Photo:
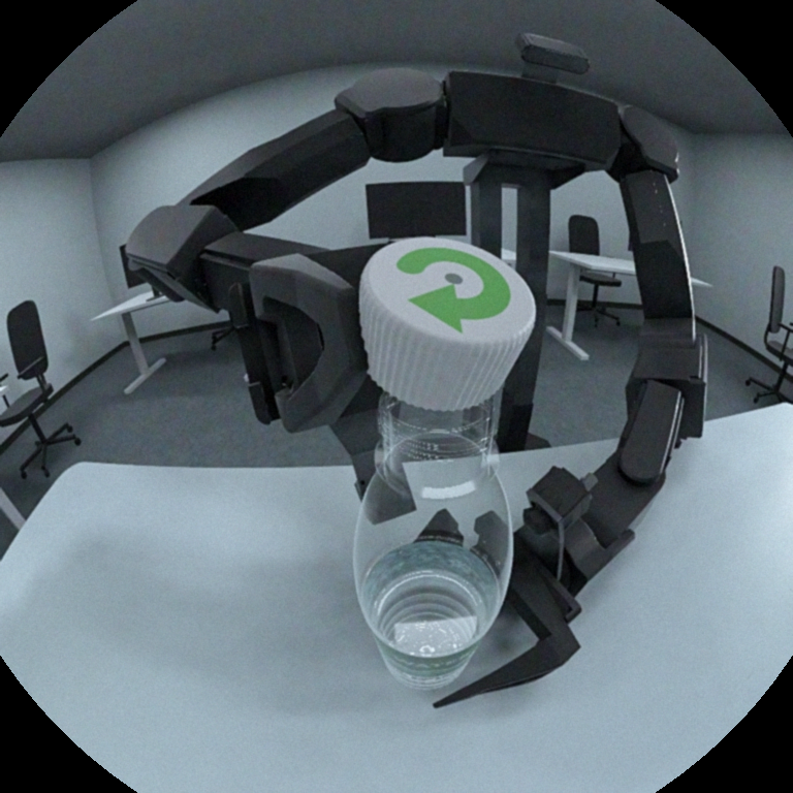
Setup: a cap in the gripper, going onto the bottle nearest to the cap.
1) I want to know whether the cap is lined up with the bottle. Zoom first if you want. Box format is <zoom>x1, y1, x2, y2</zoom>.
<zoom>310, 250, 560, 500</zoom>
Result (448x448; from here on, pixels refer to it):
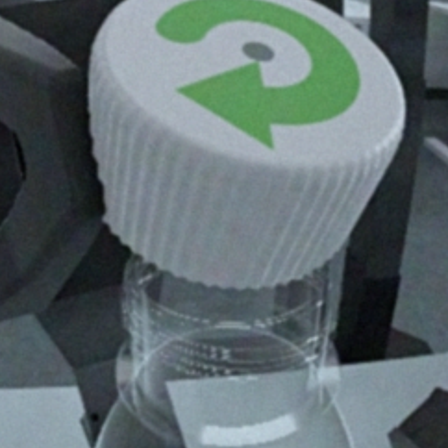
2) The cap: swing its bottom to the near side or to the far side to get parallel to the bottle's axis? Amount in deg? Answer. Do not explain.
near side, 25°
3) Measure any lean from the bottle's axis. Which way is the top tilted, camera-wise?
Toward the camera.
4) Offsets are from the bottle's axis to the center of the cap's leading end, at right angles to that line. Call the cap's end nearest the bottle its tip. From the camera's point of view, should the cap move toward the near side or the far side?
Toward the far side.
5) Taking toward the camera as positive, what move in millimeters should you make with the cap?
-2 mm
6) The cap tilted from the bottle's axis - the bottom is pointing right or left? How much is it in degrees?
left, 11°
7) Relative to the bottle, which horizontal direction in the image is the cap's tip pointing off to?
Left
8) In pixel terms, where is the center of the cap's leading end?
(224,170)
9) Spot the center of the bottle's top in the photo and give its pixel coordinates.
(230,264)
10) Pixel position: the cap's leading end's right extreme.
(353,190)
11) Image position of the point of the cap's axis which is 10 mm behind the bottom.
(243,106)
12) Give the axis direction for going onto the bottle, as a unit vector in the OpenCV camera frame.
[0.06, 0.85, 0.52]
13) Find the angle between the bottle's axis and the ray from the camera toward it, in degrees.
59°
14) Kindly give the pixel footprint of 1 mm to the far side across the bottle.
4.1
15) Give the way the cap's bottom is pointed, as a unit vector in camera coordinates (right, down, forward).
[-0.10, 0.54, 0.83]
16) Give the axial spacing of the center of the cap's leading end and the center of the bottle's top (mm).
14 mm
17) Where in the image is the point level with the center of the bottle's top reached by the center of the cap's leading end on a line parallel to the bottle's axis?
(224,273)
